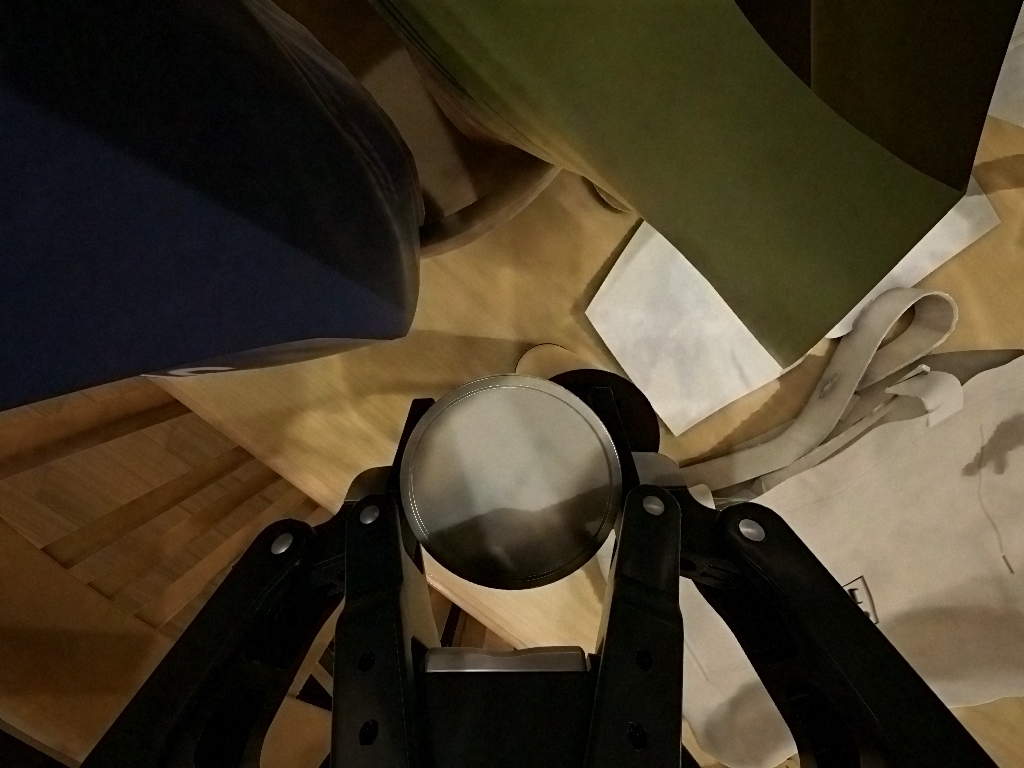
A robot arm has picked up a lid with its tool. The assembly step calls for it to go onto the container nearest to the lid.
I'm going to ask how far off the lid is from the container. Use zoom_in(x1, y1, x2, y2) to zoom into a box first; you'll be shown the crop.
zoom_in(260, 260, 750, 750)
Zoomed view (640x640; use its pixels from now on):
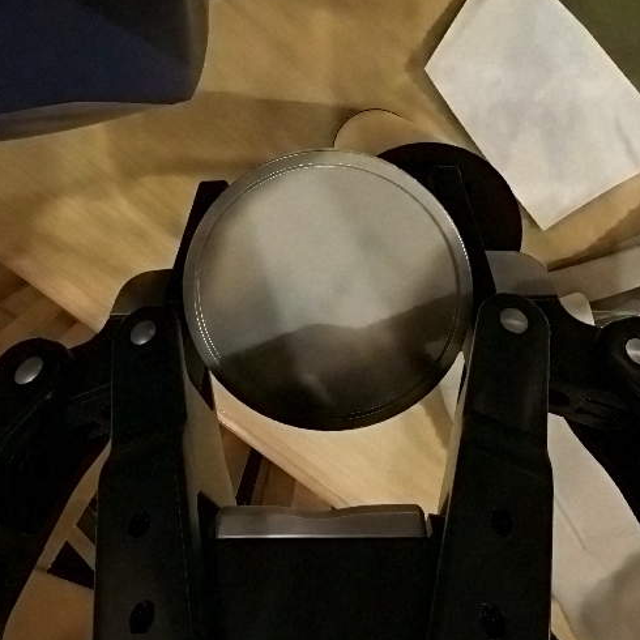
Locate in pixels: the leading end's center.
(327, 282)
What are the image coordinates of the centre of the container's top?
(424, 238)
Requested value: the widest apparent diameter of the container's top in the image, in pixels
197 px
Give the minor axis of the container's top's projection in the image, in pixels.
184 px
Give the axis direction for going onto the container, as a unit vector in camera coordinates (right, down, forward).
[0.02, -0.17, 0.98]
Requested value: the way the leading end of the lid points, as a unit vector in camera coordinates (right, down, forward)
[0.04, -0.10, 0.99]
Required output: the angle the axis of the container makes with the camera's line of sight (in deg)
23°
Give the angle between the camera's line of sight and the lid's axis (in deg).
22°
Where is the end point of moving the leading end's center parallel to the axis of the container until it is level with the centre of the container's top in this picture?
(330, 232)
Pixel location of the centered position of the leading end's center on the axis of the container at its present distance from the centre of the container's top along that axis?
(454, 290)
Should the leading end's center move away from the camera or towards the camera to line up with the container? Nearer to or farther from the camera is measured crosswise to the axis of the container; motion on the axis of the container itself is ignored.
away
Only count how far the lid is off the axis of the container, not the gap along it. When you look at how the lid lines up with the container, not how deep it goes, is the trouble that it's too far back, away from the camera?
No
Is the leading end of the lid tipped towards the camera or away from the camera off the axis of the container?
away
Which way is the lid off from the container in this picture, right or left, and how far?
Left, 25.1 mm
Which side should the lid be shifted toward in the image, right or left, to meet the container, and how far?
Right, 25.1 mm
